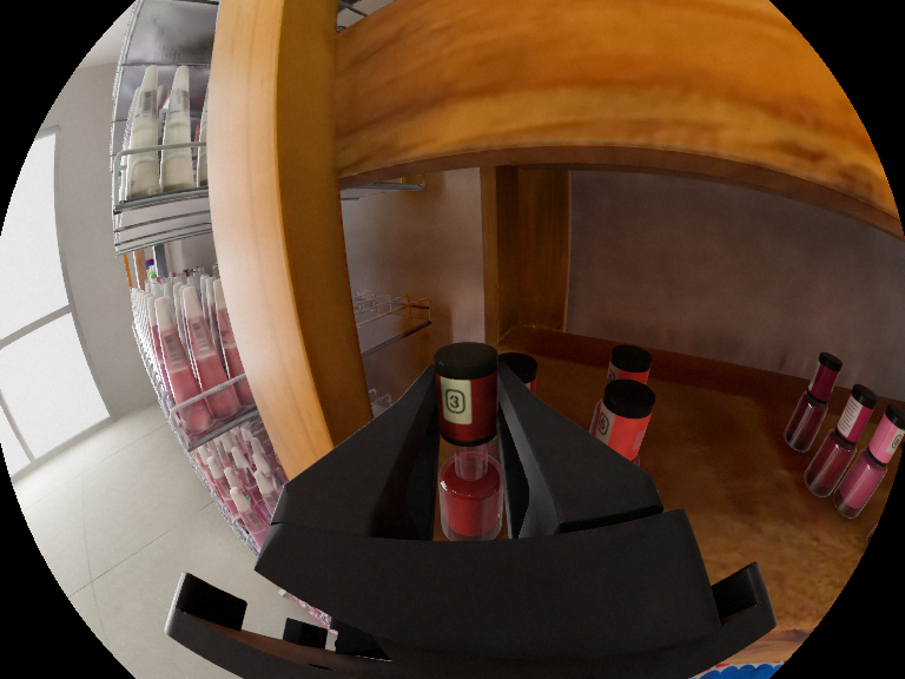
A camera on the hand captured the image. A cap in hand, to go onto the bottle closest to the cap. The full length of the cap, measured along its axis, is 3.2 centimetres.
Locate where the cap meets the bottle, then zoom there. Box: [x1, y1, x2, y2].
[380, 340, 550, 510]
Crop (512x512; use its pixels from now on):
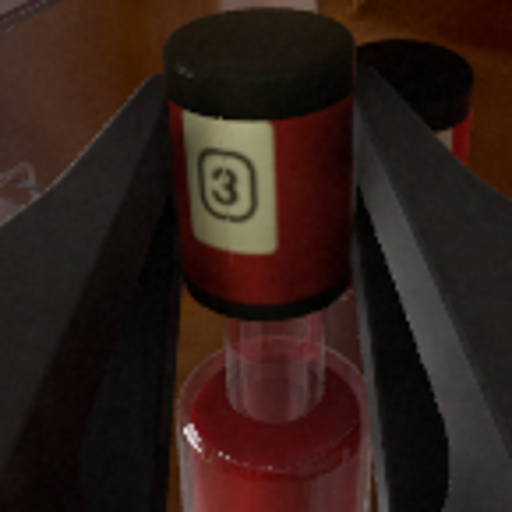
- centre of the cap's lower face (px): (268, 270)
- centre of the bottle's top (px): (274, 329)
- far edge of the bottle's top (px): (273, 297)
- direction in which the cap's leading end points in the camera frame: [0.06, 0.95, 0.31]
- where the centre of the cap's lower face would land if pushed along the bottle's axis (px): (269, 320)
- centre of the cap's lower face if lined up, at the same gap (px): (273, 278)
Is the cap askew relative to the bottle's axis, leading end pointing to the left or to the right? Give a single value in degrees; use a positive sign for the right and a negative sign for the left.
1
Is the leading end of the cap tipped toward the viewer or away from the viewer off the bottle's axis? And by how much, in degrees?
toward, 5°
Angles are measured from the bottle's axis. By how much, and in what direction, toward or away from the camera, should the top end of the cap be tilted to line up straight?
5° toward the camera
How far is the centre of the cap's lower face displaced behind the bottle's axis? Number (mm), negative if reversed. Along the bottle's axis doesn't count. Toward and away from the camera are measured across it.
1.7
